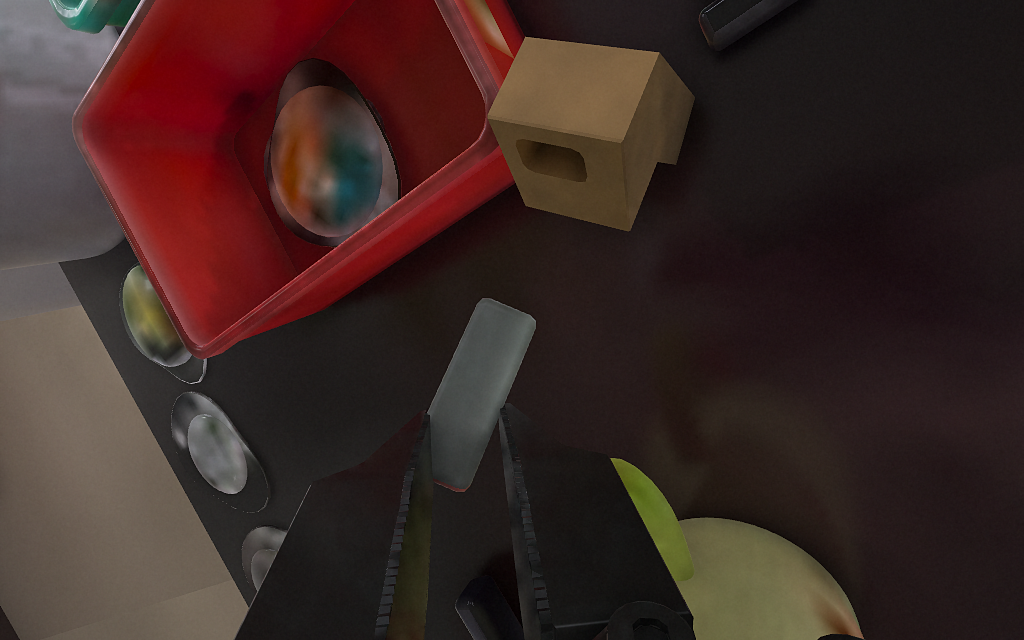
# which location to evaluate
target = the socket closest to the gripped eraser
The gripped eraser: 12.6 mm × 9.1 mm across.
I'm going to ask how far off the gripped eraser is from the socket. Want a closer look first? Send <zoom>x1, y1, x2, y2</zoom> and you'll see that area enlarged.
<zoom>210, 30, 750, 570</zoom>
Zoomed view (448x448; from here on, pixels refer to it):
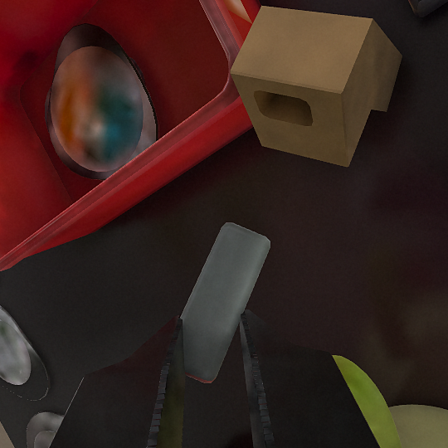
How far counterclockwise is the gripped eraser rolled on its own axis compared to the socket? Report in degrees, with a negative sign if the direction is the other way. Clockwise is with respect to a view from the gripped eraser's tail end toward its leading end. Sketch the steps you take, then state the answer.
Across its leading end, its midline runs from (225, 223) to (271, 242)
Matched to the socket, that would run from (226, 226) to (271, 239)
So it's rolled about 19° clockwise
Final answer: -19
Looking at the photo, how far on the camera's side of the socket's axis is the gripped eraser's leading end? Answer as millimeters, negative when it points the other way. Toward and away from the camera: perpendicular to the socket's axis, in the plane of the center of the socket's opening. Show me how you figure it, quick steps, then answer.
Leading end at (248, 232), socket at (283, 108)
Gap along the axis ≈ 30.0 mm
Pushed straight in, it lands at (293, 129)
Its miss has a component of 15.0 px away from the camera
Scale that way ≈ 1.99 px/mm
Offset = 15.0 / 1.99 = 7.5 mm
Final answer: -7.5
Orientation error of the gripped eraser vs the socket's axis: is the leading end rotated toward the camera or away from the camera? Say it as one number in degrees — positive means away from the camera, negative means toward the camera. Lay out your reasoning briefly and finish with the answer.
If it were straight, the gripped eraser would be seen about 77° from end-on
It's seen about 73° from end-on
Its tail end leans 77 - 73 = 4° toward the camera, so its leading end points away from the camera
Final answer: 4
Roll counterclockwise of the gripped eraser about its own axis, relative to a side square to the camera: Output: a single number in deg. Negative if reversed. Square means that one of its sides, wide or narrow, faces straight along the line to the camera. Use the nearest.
3
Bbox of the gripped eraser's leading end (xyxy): [225, 217, 273, 246]
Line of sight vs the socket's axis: 60°
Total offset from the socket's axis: 8.7 mm
